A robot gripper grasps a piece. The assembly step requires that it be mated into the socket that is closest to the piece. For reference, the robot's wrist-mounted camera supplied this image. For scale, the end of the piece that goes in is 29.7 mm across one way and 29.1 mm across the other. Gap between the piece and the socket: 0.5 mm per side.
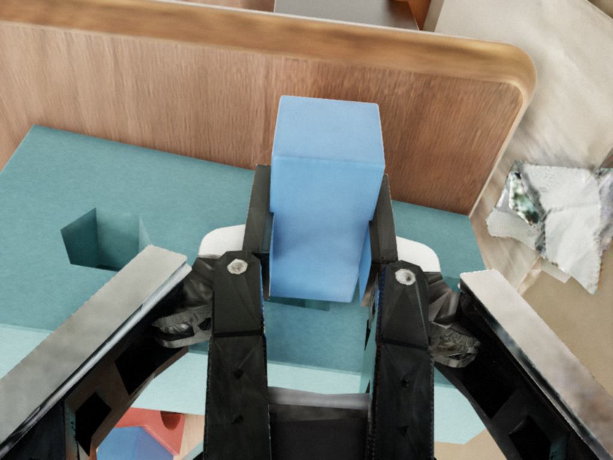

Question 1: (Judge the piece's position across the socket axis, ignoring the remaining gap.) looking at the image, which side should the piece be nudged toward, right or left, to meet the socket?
left
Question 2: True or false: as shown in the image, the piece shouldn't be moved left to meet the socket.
False
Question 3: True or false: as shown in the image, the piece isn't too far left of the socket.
True
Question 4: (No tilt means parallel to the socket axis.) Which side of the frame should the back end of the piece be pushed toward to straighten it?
Right
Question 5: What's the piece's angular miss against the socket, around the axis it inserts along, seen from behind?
2 degrees clockwise
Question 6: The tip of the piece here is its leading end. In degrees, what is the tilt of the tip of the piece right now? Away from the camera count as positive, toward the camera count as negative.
+3°
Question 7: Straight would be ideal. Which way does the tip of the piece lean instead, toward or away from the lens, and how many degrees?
Away from the lens, 3°
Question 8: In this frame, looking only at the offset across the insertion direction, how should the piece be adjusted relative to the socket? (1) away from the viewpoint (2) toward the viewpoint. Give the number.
2
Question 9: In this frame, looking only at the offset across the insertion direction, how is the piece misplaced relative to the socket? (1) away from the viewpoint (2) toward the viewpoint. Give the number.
1
